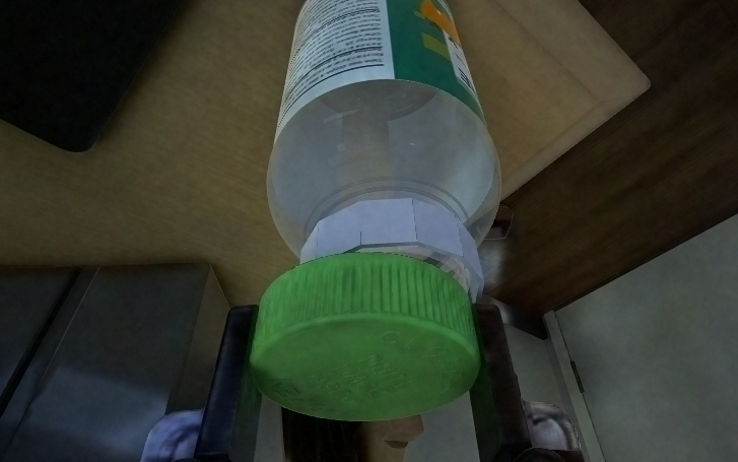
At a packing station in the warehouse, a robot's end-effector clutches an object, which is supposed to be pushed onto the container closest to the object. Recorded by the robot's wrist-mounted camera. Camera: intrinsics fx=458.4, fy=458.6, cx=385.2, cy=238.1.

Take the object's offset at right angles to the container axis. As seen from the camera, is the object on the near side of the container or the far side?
far

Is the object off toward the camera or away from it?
away

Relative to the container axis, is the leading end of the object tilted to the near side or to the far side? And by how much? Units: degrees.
0.7 degrees to the far side

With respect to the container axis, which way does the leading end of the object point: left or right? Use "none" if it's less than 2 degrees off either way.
none

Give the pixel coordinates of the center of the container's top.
(391, 301)

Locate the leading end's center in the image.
(365, 318)

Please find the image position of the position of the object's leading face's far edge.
(369, 365)

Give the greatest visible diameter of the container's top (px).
187

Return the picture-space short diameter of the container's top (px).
103

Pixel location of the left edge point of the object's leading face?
(261, 321)

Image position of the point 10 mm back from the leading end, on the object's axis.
(366, 350)

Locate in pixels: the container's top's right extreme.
(484, 297)

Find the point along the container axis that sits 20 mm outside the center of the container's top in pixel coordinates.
(395, 367)

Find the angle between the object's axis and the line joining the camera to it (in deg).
57.9

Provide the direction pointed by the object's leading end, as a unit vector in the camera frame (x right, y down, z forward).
[-0.03, -0.74, 0.67]

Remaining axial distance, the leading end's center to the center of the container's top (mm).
3 mm

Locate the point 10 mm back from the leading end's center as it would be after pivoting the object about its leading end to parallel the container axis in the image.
(366, 350)

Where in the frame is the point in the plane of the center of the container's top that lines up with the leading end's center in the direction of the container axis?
(365, 308)

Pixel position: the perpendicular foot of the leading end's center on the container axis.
(392, 311)
